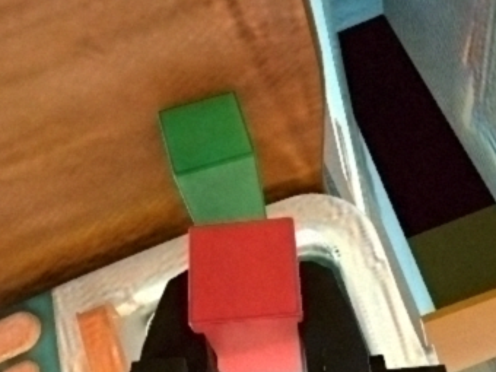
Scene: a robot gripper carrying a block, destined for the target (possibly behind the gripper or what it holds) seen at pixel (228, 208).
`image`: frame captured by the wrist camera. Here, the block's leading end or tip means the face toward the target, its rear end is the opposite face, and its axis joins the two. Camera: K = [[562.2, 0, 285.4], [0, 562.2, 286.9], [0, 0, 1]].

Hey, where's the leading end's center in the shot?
[252, 266]
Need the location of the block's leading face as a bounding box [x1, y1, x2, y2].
[187, 214, 301, 304]
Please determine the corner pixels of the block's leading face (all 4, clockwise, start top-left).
[187, 224], [293, 214], [301, 297], [222, 304]
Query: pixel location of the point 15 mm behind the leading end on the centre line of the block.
[255, 309]
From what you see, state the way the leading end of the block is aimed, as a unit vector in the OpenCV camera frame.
[-0.07, -0.91, 0.40]
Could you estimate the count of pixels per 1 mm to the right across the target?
2.5
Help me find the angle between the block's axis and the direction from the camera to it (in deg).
64 degrees
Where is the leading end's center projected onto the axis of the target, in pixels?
[253, 295]
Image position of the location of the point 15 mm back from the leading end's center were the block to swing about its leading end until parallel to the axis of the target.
[265, 307]
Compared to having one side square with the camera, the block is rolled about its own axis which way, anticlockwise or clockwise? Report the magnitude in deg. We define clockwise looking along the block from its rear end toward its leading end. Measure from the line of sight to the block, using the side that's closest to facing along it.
Anticlockwise, 5 degrees
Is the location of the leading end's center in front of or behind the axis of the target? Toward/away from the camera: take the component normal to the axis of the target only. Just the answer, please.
In front
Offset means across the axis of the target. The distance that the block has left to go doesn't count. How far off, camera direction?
25.3 mm too close to the camera.
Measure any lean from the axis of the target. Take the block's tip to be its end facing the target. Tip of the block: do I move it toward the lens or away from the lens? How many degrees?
Toward the lens, 2°
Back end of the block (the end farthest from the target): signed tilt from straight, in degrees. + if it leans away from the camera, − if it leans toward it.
-2°
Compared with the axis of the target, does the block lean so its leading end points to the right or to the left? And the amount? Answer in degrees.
Right, 12 degrees
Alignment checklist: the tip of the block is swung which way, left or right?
right
